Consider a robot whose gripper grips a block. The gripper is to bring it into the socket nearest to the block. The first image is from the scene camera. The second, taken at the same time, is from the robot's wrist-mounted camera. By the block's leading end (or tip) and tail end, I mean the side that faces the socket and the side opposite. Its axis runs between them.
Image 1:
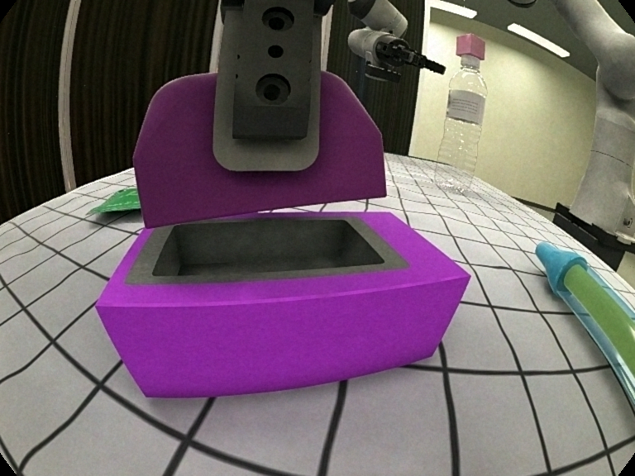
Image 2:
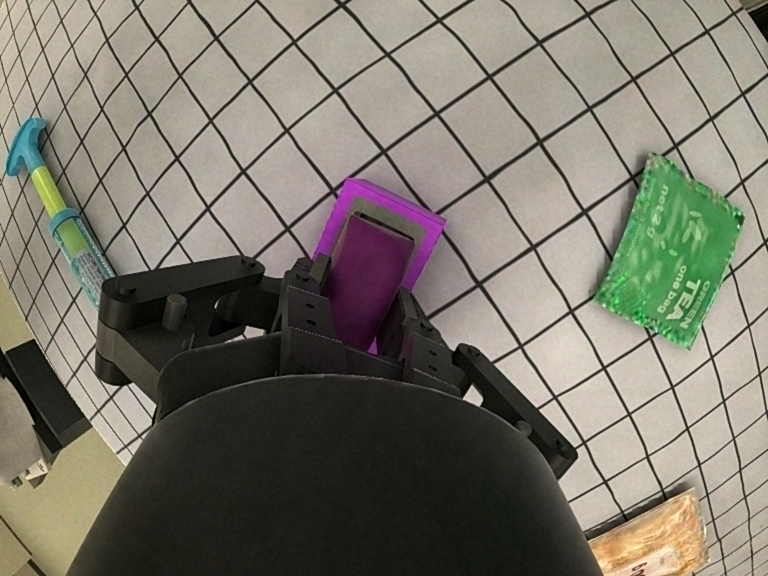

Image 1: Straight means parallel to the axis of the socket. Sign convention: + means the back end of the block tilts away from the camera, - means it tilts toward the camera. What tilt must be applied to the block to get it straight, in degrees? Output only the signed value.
-13
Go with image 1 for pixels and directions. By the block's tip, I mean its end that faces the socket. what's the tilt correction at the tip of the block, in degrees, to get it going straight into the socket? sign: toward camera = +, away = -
-13°
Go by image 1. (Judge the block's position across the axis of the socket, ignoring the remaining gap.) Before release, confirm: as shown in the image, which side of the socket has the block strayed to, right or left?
Left
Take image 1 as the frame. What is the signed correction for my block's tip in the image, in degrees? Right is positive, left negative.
-8°
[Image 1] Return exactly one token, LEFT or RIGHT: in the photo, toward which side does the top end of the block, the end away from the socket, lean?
LEFT
